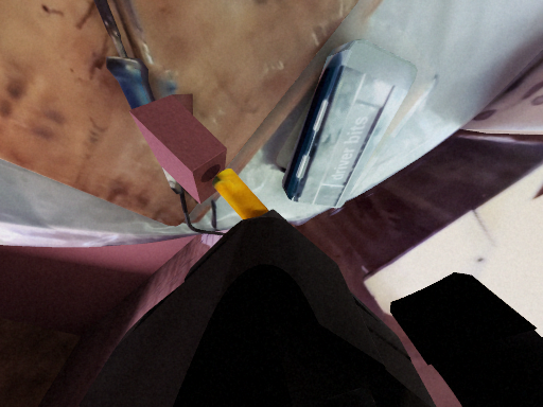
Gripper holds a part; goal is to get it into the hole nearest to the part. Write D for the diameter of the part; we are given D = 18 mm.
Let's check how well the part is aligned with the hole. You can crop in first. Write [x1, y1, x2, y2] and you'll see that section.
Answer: [190, 120, 300, 230]
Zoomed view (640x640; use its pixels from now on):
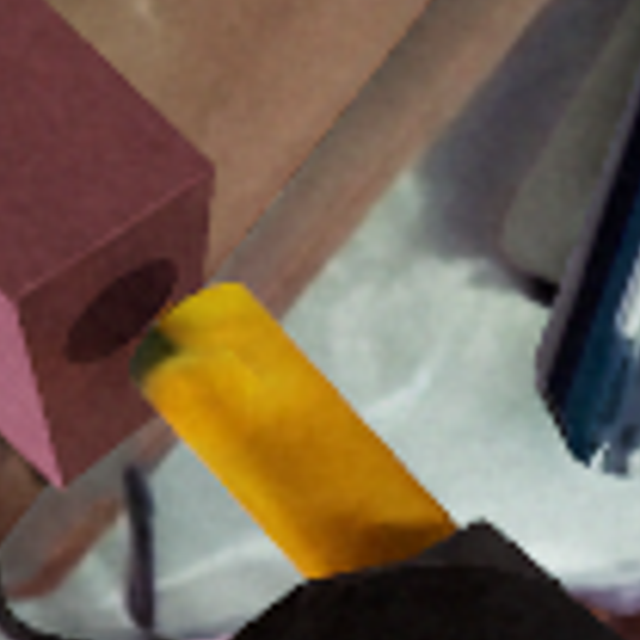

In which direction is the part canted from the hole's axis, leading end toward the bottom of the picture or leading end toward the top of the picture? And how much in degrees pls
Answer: 4 deg up

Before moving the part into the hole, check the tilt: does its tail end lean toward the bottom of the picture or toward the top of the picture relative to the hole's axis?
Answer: down

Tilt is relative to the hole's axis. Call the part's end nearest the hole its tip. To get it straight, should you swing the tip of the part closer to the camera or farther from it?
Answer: closer

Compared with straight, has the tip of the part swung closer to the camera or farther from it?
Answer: farther

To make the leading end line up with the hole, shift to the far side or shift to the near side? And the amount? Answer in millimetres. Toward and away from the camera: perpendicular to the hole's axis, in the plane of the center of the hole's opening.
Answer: 7.8 mm to the far side

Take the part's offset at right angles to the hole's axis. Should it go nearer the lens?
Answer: No

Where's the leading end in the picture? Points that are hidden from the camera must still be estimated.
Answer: (164, 305)

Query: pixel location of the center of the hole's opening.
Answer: (122, 313)

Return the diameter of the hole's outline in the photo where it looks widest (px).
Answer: 145

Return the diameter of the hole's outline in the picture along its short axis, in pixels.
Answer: 57

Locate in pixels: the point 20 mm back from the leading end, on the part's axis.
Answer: (269, 424)

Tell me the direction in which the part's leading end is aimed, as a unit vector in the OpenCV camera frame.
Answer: [-0.67, -0.74, 0.08]

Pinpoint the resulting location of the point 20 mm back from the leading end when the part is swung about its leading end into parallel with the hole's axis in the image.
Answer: (280, 418)

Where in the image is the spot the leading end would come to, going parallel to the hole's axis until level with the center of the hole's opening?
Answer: (130, 272)

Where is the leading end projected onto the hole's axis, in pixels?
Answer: (155, 344)

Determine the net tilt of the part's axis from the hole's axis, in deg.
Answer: 6
